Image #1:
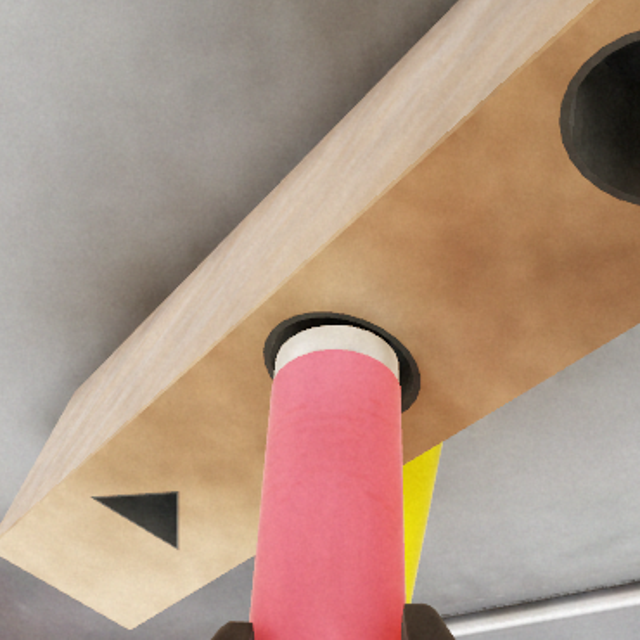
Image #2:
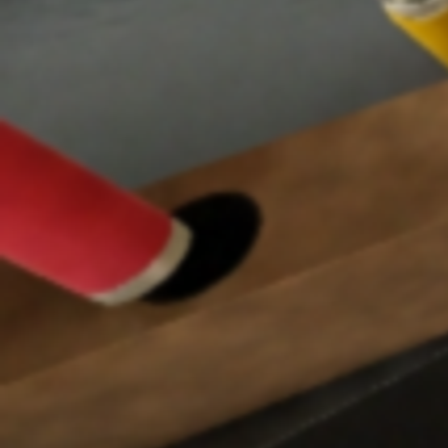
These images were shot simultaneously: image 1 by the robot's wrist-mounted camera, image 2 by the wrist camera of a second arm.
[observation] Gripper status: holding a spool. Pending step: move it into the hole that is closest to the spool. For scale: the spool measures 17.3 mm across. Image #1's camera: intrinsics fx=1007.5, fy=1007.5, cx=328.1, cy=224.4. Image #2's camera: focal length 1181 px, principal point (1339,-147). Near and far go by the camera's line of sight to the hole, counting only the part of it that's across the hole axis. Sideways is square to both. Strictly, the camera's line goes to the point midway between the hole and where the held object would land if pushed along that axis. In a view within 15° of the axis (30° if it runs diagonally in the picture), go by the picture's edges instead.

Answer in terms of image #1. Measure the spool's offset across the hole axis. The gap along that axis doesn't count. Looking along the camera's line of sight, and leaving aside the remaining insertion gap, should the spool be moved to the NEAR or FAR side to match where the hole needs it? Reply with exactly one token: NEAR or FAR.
FAR
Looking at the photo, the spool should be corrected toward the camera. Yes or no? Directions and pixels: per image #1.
No
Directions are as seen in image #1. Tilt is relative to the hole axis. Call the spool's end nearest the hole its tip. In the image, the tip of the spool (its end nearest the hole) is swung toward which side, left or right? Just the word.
left
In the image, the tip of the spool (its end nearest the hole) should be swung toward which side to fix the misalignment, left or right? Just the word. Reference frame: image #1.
right
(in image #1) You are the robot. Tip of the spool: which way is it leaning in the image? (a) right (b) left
b
